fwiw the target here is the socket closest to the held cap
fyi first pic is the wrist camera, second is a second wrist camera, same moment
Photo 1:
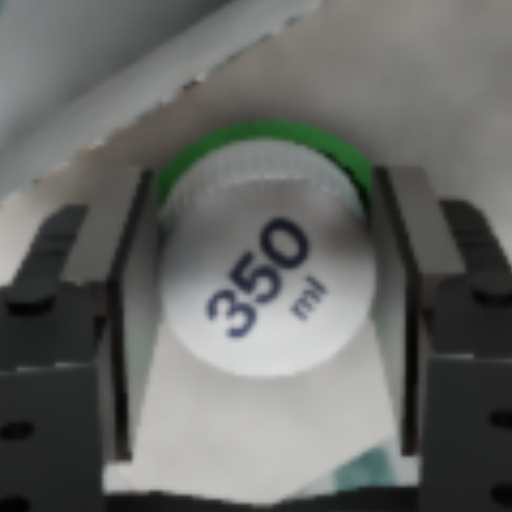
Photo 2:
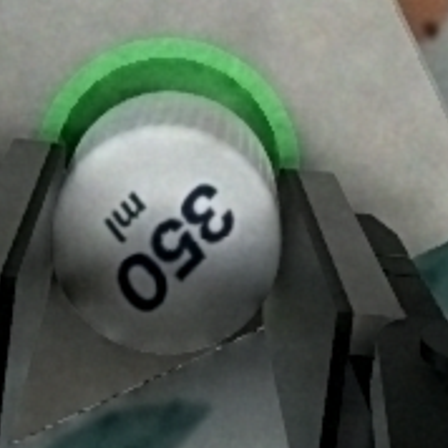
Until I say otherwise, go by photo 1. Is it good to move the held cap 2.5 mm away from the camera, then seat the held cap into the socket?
Yes. It's already straight, so go ahead.
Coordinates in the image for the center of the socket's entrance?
x=268, y=244
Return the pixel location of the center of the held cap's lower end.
x=262, y=236
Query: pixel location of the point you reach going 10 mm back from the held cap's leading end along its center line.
x=266, y=266
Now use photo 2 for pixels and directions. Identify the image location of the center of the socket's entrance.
x=166, y=170
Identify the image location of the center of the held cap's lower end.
x=170, y=194
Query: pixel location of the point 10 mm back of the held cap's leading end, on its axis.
x=166, y=227
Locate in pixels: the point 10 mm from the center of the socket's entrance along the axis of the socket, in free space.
x=164, y=198
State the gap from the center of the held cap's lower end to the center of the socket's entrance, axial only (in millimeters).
2.3 mm
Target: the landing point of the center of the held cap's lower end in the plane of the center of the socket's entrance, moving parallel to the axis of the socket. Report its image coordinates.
x=170, y=188
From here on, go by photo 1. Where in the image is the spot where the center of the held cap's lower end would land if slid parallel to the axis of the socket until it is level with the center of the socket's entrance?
x=262, y=229
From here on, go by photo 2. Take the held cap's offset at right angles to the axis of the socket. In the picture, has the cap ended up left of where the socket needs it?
No
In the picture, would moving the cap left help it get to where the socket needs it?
Yes
